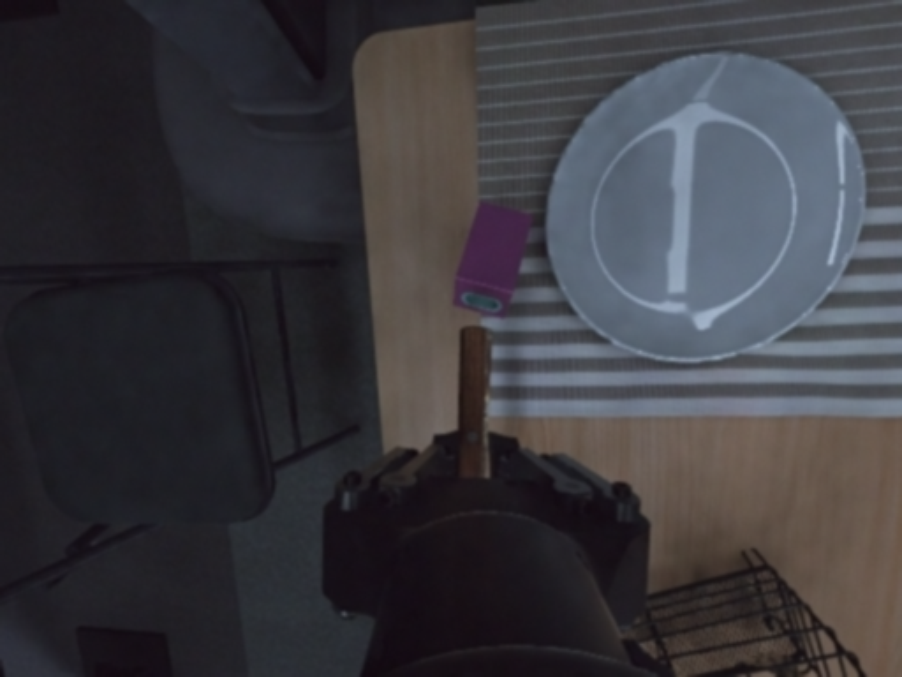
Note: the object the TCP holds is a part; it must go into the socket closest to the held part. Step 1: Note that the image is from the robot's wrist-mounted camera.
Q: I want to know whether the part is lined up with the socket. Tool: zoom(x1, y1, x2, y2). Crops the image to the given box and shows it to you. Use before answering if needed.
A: zoom(370, 260, 560, 450)
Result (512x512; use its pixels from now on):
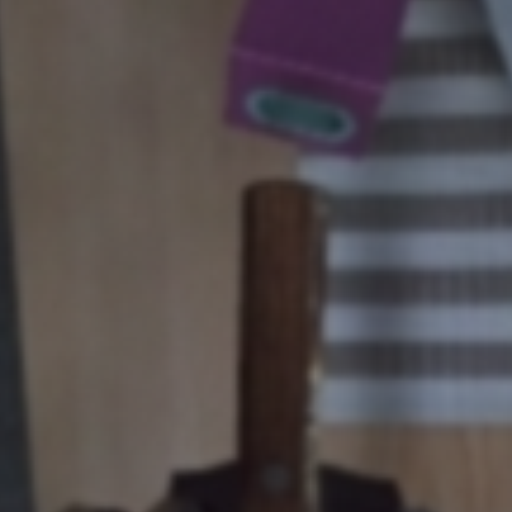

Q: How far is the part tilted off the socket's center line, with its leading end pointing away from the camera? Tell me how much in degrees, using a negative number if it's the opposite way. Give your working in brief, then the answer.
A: If it were straight, the part would be seen about 66° from end-on
It's seen about 81° from end-on
Its rear end leans 81 - 66 = 15° further from the camera, so its leading end points nearer to the camera
Final answer: -15

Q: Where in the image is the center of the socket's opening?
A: (300, 115)

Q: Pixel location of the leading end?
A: (286, 180)

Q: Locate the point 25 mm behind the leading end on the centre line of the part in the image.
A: (282, 294)

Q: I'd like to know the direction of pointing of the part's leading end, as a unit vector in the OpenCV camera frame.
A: [0.05, -0.99, 0.13]

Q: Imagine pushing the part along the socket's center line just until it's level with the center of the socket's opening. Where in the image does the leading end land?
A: (306, 111)

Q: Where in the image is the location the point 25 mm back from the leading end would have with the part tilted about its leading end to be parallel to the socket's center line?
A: (256, 285)
